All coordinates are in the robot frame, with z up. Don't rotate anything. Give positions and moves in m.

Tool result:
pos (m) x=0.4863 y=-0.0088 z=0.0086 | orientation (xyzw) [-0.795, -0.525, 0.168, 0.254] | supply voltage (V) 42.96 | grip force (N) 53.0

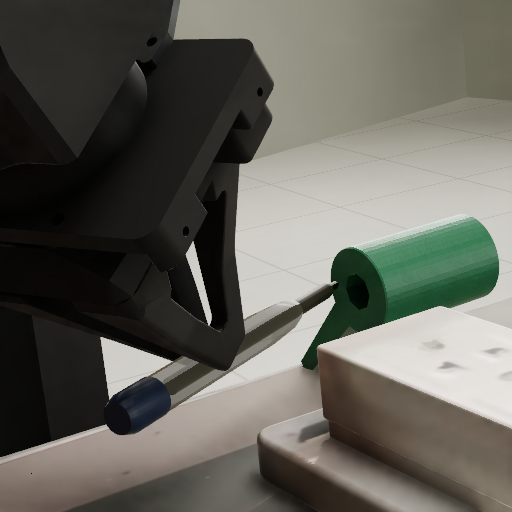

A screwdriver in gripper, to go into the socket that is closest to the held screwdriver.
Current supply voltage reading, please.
42.96 V
